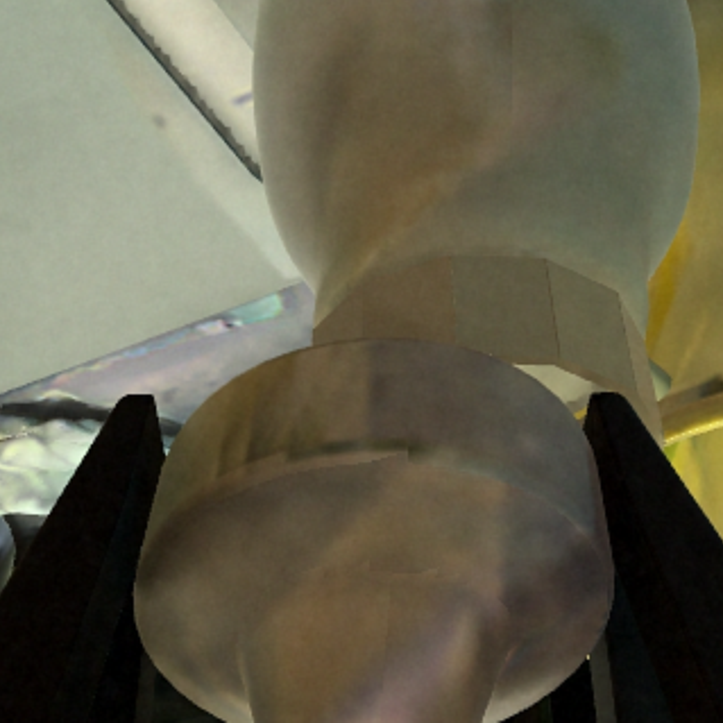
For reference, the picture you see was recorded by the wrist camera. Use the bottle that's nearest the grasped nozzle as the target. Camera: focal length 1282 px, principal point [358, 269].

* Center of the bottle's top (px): [483, 464]
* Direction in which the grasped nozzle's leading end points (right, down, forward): [-0.02, -0.57, 0.82]
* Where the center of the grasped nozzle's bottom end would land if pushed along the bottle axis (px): [376, 435]
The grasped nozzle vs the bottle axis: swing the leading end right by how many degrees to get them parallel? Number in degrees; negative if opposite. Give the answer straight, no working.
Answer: 1
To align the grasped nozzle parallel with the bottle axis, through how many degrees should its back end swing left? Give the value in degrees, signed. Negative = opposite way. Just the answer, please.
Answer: 1
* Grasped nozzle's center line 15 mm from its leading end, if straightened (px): [380, 628]
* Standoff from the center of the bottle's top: 7.0 mm
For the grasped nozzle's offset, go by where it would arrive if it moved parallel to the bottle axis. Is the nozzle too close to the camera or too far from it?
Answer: Too close
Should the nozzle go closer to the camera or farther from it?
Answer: Farther
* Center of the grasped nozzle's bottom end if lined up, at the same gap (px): [488, 520]
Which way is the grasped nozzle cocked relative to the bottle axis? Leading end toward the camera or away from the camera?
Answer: Away
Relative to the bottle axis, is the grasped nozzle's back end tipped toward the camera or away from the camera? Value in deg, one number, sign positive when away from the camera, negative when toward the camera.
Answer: -13
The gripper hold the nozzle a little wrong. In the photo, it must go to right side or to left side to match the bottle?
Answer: Right side
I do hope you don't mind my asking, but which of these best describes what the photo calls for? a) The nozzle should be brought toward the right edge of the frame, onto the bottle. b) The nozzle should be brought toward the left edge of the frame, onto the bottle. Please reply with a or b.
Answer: a
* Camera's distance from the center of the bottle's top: 14.2 cm
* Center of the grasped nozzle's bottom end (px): [377, 492]
